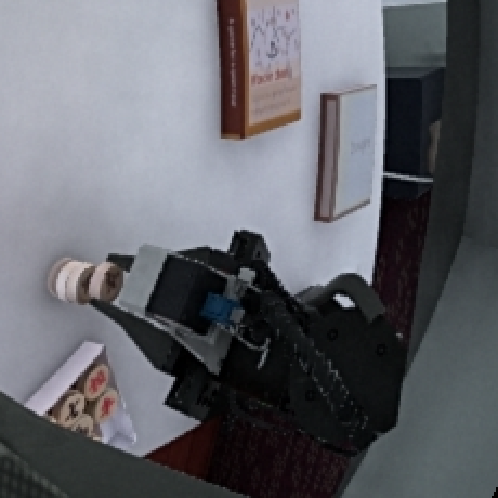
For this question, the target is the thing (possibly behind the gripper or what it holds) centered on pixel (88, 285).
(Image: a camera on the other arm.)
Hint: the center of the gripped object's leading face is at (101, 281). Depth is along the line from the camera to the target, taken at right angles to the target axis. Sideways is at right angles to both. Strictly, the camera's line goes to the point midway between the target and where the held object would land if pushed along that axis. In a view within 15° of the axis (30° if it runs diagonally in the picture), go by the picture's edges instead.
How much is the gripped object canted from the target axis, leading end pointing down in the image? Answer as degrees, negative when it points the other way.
-1
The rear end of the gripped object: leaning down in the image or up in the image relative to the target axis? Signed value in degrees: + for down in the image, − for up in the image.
1
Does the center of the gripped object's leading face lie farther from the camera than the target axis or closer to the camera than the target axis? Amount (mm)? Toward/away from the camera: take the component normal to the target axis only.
Unclear from this view: somewhere between 11.0 mm closer and 1.0 mm closer. A closer look or another angle would help.
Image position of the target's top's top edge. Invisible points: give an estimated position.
(95, 266)
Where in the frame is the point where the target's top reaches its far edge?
(99, 289)
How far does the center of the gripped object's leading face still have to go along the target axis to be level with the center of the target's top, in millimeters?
11.8 mm
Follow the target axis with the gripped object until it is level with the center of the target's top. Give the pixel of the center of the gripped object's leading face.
(89, 277)
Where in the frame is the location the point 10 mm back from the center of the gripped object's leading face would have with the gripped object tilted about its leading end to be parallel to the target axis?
(112, 284)
